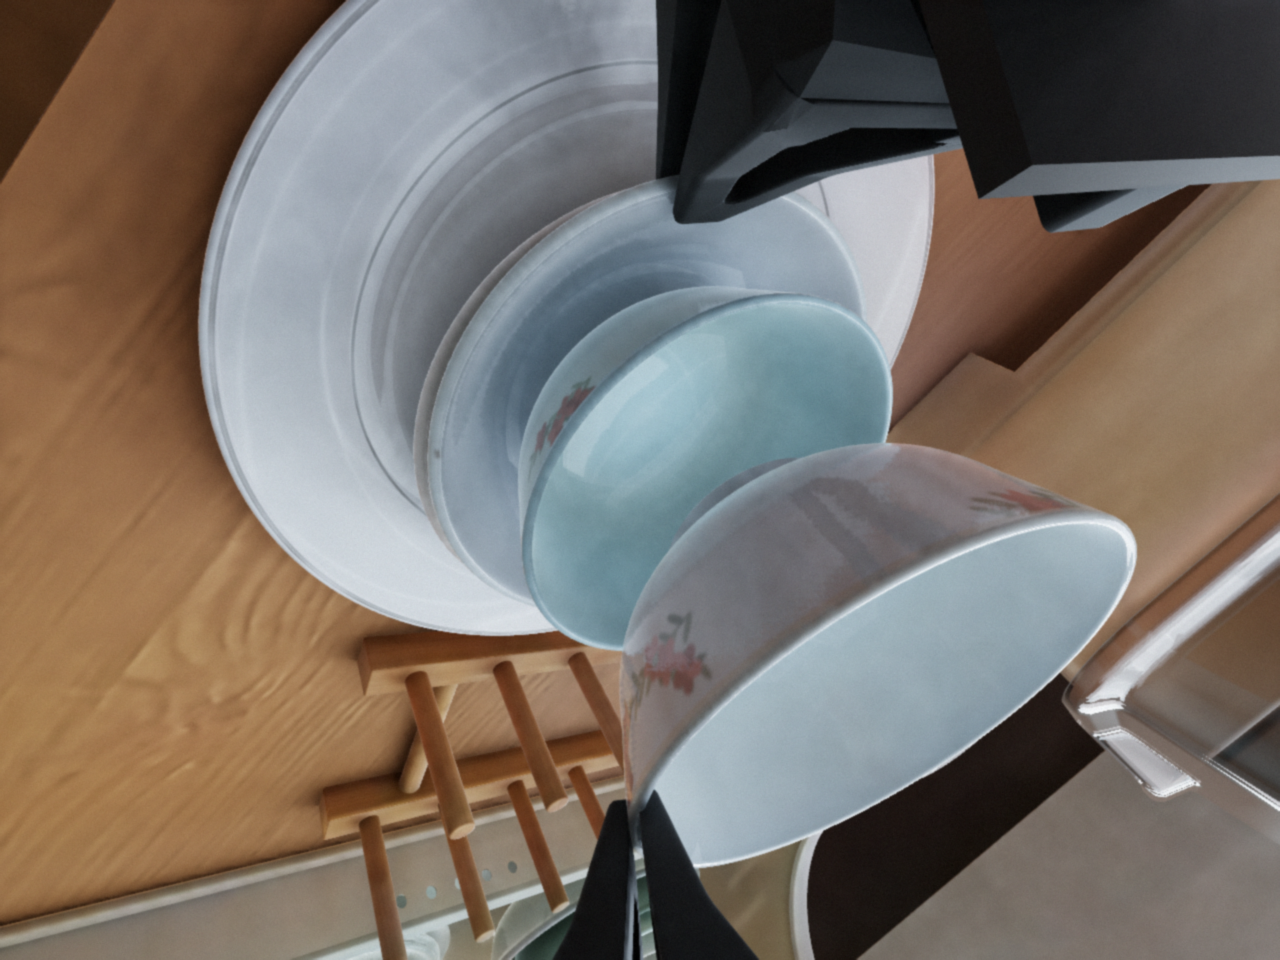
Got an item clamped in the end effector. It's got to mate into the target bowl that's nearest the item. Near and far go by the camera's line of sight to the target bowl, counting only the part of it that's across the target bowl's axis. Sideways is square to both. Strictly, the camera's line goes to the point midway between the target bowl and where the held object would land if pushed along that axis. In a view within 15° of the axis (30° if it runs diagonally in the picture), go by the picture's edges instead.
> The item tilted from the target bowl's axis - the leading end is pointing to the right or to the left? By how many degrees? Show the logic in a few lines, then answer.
Leading end at (754, 532)
50 mm back along its center line: (868, 691)
If it were straight, that would be at (886, 679)
The difference has a component of 21.5 px to the left
At about 4.64 px/mm, that's 21.5 / 4.64 = 4.6 mm
Its tail end leans asin(4.6 / 50) = 5° that way, so its leading end points to the right
=> Right, 5°

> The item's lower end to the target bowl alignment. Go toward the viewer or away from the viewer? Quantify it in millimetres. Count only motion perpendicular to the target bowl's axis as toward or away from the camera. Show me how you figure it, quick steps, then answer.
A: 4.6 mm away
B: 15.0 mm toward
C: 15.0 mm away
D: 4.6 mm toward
Leading end at (754, 532), target bowl at (724, 497)
Gap along the axis ≈ 11.7 mm
Pushed straight in, it lands at (730, 505)
Its miss has a component of 9.7 px away from the viewer
Scale that way ≈ 2.13 px/mm
Offset = 9.7 / 2.13 = 4.6 mm
=> D

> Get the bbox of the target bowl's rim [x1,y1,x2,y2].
[534, 305, 886, 639]

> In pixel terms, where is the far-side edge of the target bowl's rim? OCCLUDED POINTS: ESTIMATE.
(790, 570)

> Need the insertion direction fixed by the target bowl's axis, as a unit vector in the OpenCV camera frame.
[-0.45, -0.58, 0.67]
